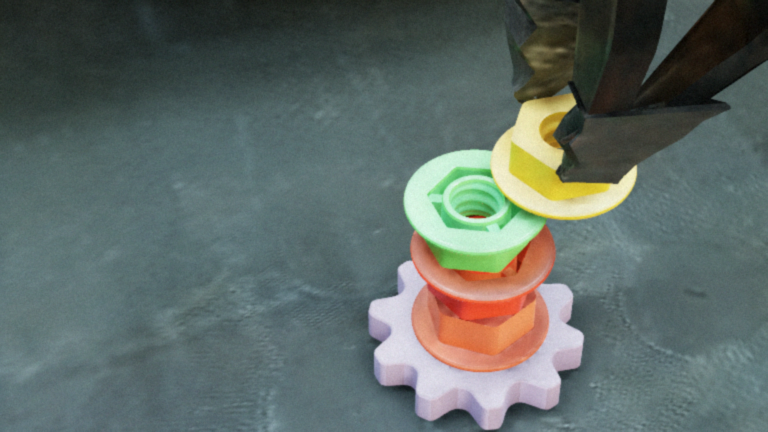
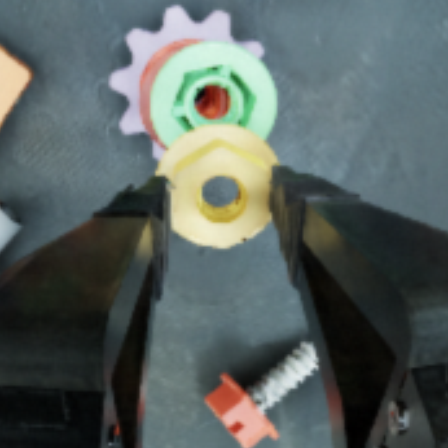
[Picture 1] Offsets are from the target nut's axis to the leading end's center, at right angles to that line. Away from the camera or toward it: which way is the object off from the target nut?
away

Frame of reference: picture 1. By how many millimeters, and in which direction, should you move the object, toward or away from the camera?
8 mm toward the camera

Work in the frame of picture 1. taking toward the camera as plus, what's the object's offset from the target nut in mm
-8 mm

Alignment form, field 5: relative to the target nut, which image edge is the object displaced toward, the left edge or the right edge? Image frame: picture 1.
Right edge

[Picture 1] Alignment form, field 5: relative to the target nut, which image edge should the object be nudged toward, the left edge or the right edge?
Left edge
